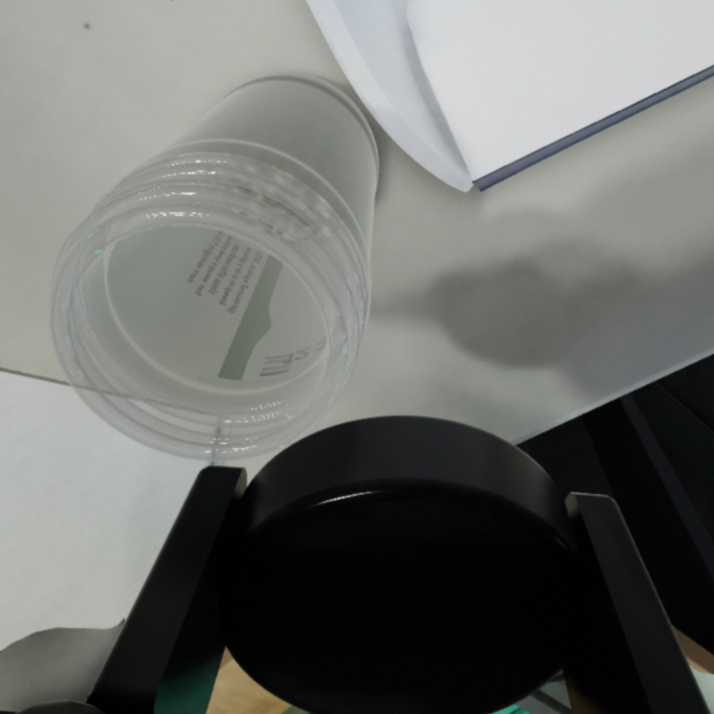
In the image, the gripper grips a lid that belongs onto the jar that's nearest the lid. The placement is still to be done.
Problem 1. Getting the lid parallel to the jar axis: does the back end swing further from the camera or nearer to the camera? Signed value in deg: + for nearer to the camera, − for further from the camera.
1

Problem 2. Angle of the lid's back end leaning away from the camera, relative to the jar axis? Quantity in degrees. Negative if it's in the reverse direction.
1

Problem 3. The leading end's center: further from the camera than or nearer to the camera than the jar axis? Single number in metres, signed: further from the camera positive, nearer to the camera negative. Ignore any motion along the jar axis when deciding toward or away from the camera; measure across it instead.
0.0216
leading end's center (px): [401, 547]
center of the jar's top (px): [198, 349]
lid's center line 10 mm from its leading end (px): [402, 606]
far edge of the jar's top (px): [189, 463]
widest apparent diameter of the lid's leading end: 336 px
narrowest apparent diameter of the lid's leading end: 237 px
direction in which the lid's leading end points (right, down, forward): [0.00, -0.49, 0.87]
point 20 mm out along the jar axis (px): [153, 438]
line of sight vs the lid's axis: 49°
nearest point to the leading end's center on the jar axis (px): [177, 391]
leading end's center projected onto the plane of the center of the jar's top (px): [400, 496]
